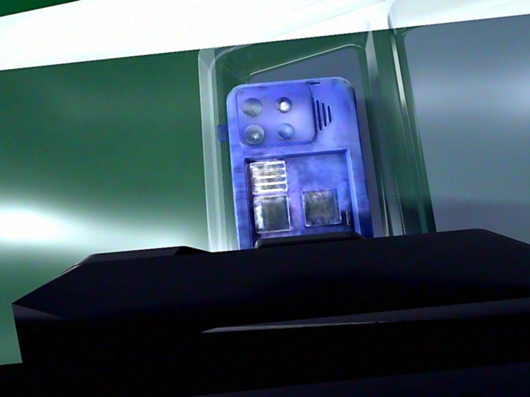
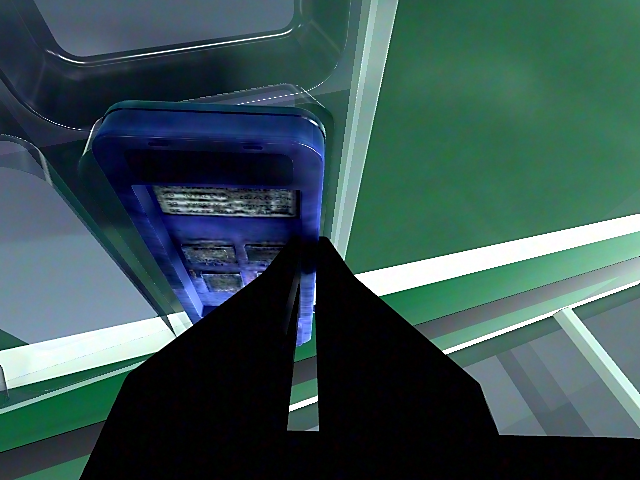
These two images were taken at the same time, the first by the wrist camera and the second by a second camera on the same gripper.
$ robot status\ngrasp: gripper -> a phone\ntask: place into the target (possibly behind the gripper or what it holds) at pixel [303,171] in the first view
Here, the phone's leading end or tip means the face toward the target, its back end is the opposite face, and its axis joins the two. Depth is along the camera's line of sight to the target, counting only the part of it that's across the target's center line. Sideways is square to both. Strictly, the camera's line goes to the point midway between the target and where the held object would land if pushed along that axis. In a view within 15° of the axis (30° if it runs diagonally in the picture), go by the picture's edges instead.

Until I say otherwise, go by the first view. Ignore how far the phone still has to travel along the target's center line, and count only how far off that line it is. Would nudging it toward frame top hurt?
No

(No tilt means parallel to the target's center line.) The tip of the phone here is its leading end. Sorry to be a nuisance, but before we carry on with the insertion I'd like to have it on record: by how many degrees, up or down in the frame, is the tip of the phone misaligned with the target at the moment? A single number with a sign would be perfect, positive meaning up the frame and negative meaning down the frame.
-9°

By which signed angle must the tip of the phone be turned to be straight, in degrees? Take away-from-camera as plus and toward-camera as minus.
-19°

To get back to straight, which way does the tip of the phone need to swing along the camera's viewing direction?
Toward the camera

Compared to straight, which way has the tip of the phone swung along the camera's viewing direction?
Away from the camera

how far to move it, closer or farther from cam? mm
farther, 13.9 mm
